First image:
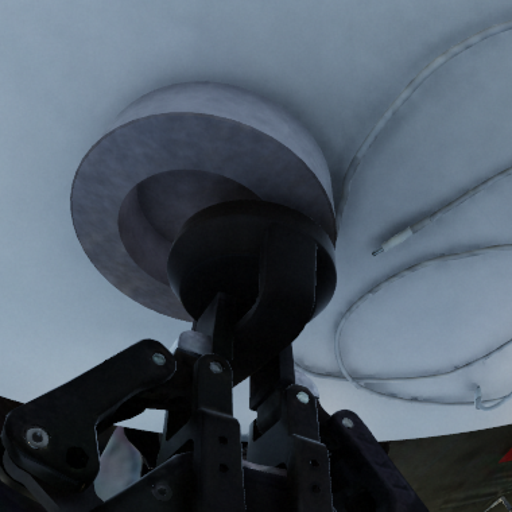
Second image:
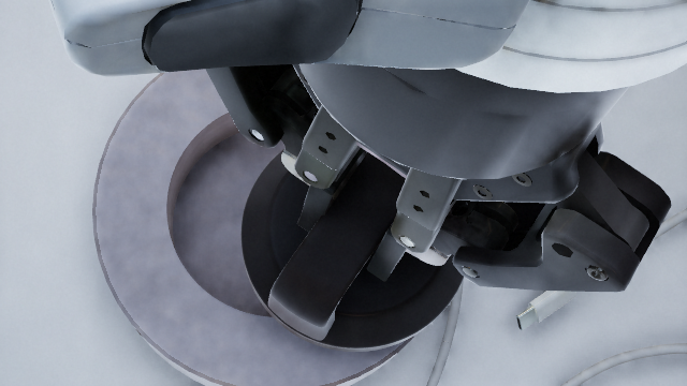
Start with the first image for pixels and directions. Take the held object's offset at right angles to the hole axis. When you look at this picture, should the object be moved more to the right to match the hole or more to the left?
left
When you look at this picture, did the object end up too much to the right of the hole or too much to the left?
right
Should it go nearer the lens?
Yes
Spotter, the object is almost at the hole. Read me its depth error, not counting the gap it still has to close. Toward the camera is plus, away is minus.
-5 mm
